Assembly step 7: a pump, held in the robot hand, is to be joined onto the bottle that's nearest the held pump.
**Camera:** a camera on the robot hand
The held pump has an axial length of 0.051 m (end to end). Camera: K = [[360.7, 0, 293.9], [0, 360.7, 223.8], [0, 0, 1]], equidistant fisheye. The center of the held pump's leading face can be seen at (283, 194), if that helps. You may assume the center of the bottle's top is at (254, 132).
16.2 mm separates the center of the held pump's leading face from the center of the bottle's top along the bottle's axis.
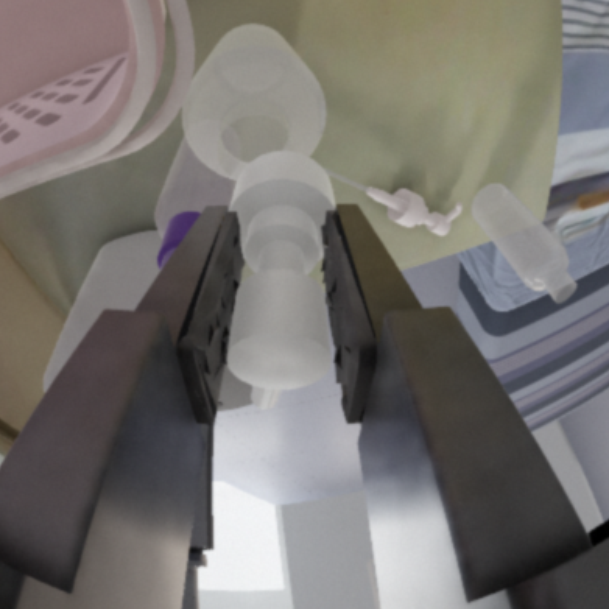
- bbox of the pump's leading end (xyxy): [235, 150, 332, 233]
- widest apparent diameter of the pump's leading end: 97 px
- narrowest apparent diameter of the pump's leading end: 83 px
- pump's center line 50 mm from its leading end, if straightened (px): (313, 365)
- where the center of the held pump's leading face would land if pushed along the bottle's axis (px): (278, 166)
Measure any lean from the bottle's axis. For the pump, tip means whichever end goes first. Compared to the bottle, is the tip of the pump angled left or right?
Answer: Right.
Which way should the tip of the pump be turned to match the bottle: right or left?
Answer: Left
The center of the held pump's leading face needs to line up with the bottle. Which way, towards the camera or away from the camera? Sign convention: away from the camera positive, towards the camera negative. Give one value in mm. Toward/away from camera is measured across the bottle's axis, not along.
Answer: -11.8
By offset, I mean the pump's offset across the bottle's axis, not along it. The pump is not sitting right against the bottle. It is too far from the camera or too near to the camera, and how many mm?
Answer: Too far from the camera, by 11.8 mm.
